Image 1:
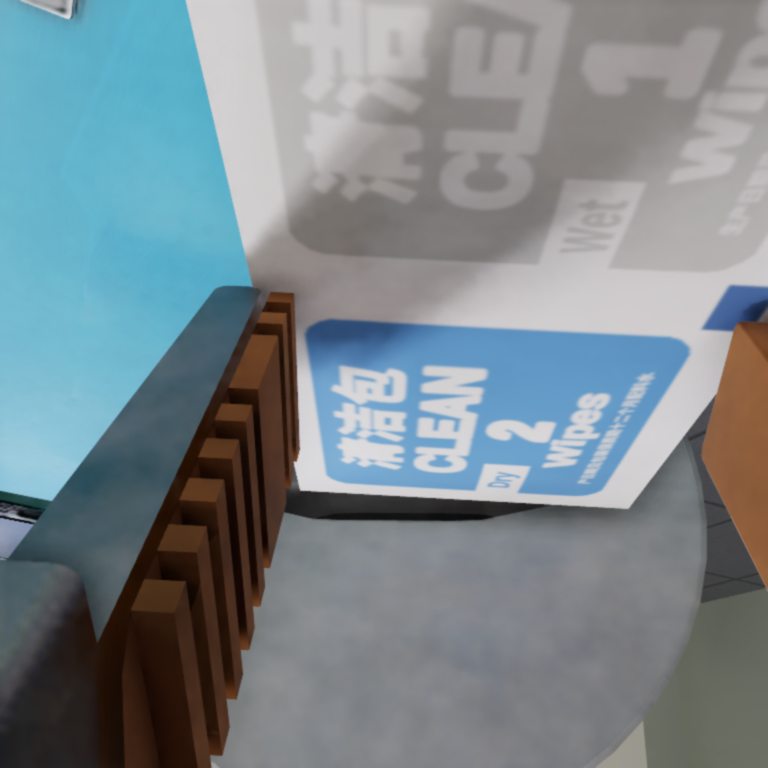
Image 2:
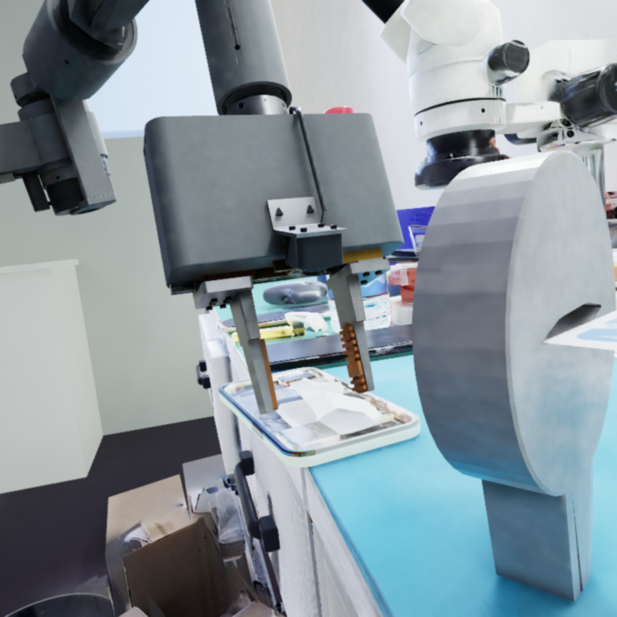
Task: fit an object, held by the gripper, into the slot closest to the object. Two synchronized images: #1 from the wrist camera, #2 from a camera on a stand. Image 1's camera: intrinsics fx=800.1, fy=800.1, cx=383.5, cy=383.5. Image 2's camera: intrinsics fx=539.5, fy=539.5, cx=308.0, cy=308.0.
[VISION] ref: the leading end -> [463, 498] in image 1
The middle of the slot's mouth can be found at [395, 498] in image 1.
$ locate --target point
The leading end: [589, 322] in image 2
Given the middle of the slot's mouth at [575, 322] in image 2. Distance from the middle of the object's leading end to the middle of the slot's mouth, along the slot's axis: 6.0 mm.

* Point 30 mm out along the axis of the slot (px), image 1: [362, 405]
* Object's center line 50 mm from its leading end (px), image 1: [518, 277]
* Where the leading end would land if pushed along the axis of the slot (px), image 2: [562, 321]
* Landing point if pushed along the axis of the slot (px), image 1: [465, 513]
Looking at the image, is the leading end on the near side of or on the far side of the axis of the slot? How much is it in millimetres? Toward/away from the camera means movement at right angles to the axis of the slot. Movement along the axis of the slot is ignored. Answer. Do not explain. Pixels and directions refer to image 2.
Near side, 10.4 mm
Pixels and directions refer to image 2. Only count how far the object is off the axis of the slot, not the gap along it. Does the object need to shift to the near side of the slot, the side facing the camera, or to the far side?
far
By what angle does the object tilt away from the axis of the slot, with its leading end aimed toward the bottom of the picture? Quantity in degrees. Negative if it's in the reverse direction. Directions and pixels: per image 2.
-3
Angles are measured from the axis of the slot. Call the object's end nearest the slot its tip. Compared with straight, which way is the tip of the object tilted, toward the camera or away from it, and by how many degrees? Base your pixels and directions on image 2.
Away from the camera, 8°
